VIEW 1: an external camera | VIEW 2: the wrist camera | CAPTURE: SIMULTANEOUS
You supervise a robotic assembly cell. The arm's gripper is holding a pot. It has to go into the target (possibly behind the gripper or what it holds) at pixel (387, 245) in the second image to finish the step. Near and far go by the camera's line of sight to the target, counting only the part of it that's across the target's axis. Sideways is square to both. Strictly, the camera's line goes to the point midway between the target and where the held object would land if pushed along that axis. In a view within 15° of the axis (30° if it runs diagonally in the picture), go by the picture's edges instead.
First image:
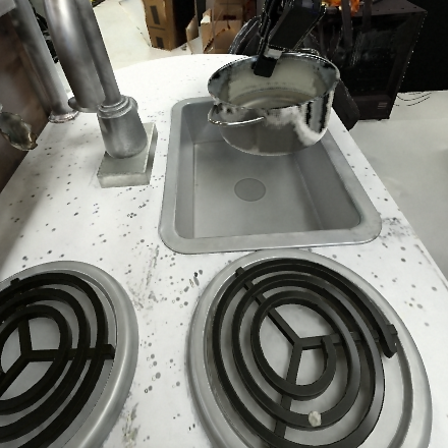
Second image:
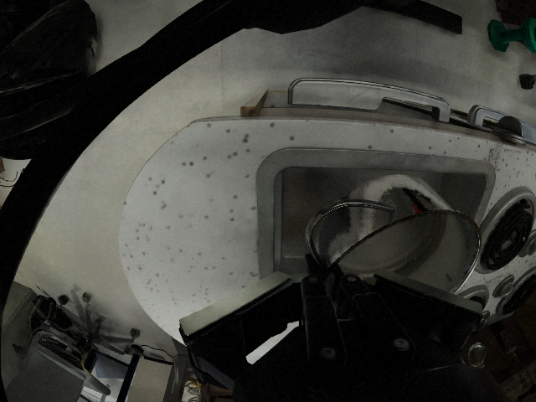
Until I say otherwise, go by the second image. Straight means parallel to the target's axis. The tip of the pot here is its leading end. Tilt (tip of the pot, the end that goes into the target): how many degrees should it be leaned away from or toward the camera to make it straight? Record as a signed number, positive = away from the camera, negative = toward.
3°
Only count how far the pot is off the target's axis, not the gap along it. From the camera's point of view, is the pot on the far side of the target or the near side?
The near side
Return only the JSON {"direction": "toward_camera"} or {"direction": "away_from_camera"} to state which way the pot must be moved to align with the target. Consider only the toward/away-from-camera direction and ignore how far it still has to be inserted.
{"direction": "away_from_camera"}
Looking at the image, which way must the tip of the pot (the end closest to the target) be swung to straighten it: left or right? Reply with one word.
left
